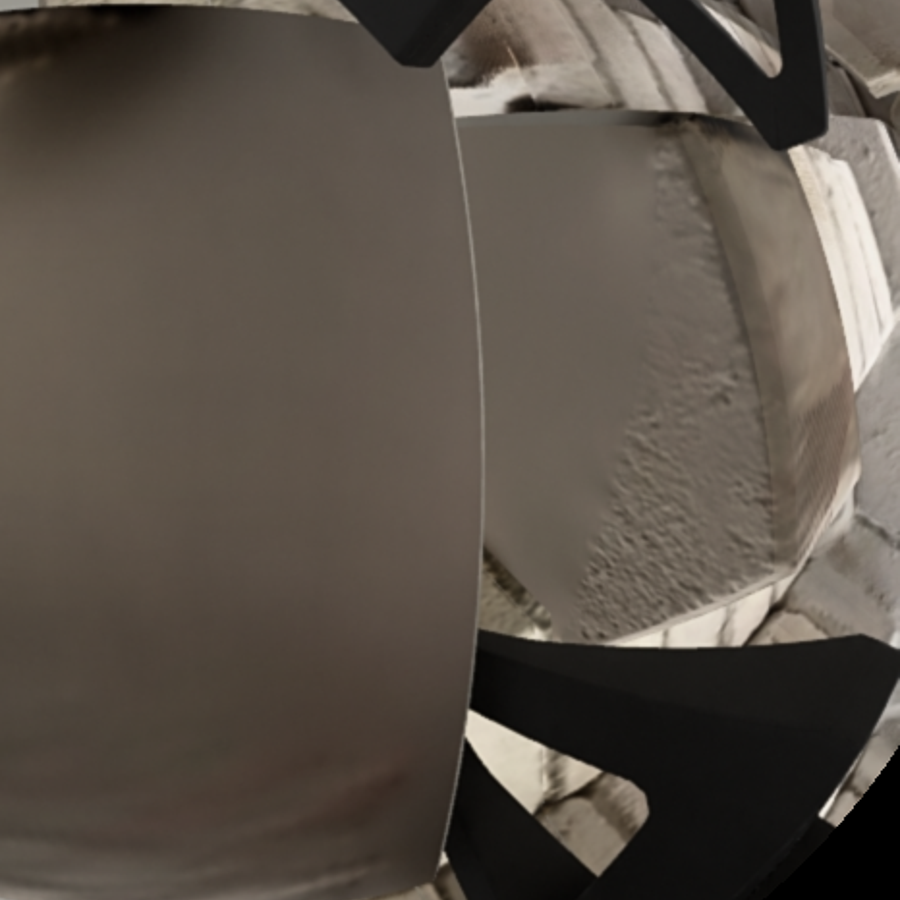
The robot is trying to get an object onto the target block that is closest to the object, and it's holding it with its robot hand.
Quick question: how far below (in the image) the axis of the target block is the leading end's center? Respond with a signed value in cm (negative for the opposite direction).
-0.27
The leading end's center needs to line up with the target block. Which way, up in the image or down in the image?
down
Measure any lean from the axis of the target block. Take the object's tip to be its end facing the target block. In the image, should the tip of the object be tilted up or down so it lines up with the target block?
up
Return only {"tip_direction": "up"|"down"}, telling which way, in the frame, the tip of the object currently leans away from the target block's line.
{"tip_direction": "down"}
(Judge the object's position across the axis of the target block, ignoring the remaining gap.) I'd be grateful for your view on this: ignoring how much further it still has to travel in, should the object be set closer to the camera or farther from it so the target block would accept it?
farther
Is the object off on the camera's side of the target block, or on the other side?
the camera's side
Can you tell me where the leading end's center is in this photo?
(301, 453)
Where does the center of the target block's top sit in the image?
(523, 396)
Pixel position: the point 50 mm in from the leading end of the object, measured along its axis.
(124, 451)
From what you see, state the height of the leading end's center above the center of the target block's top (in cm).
8.63 cm
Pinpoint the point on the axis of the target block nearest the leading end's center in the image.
(297, 463)
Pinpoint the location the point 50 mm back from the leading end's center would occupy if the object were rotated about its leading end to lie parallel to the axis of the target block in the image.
(129, 492)
